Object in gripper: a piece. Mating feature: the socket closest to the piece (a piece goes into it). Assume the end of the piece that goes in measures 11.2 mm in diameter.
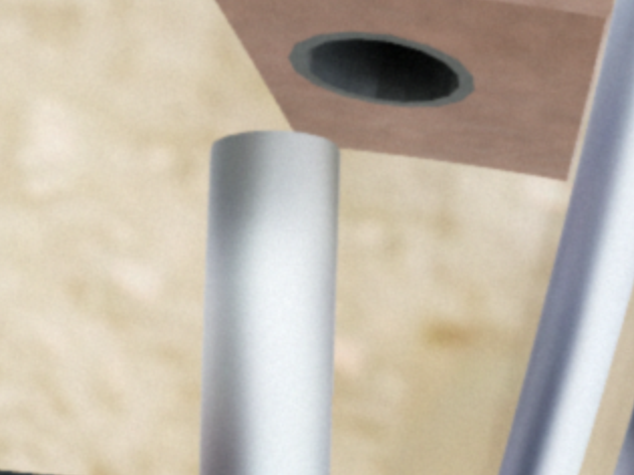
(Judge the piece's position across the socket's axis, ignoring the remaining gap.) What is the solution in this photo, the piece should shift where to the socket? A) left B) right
B

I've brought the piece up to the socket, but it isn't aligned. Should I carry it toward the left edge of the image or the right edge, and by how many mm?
The right edge, 7.9 mm

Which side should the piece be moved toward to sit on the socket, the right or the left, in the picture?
right

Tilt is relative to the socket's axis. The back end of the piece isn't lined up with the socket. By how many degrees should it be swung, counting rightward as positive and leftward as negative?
-8°

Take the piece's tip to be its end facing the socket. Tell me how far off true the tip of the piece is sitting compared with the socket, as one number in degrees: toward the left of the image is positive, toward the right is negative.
8°

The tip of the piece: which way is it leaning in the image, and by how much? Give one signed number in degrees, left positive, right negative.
8°

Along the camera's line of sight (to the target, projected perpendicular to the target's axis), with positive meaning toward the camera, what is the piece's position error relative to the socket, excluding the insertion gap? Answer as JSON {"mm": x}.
{"mm": -2.1}
